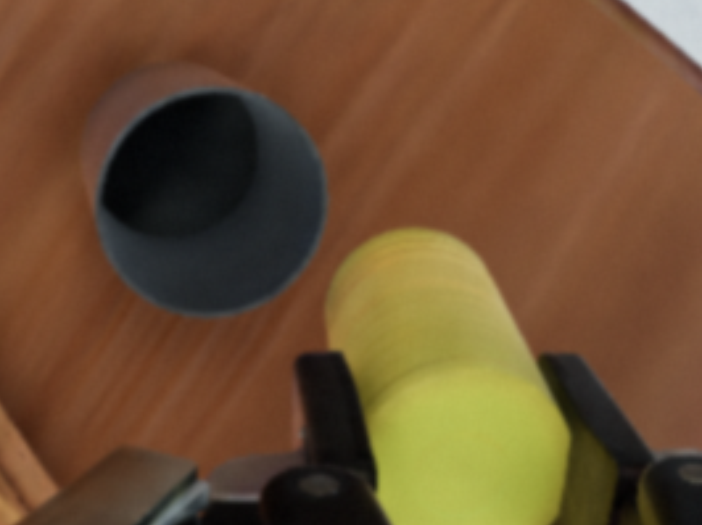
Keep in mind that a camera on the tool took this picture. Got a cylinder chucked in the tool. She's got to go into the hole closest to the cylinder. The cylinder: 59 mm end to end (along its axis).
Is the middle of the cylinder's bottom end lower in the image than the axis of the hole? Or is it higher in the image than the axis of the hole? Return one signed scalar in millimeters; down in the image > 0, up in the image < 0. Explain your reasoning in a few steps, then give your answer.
Leading end at (410, 309), hole at (213, 204)
Gap along the axis ≈ 26.1 mm
Pushed straight in, it lands at (368, 271)
Its miss has a component of 73.4 px down in the image
Scale that way ≈ 5.18 px/mm
Offset = 73.4 / 5.18 = 14.2 mm
Final answer: 14.2
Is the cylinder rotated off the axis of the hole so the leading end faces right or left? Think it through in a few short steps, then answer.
Leading end at (410, 309)
50 mm back along its center line: (452, 443)
If it were straight, that would be at (525, 412)
The difference has a component of 67.8 px left
At about 6.91 px/mm, that's 67.8 / 6.91 = 9.8 mm
Its back end leans asin(9.8 / 50) = 11° that way, so its leading end points right
Final answer: right
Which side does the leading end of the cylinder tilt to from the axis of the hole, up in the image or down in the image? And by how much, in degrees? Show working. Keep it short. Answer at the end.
Leading end at (410, 309)
50 mm back along its center line: (452, 443)
If it were straight, that would be at (525, 412)
The difference has a component of 27.6 px down in the image
At about 6.9 px/mm, that's 27.6 / 6.9 = 4.0 mm
Its back end leans asin(4.0 / 50) = 5° that way, so its leading end points up in the image
Final answer: up, 5°
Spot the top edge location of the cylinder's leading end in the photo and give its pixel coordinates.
(414, 227)
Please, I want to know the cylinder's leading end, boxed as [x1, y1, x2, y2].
[325, 227, 495, 387]
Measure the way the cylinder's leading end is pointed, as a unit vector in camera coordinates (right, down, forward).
[0.04, -0.26, 0.96]
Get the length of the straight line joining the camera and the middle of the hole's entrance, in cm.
22.3 cm
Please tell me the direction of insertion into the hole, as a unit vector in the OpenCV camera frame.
[-0.16, -0.18, 0.97]
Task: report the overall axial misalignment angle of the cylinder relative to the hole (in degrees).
12°
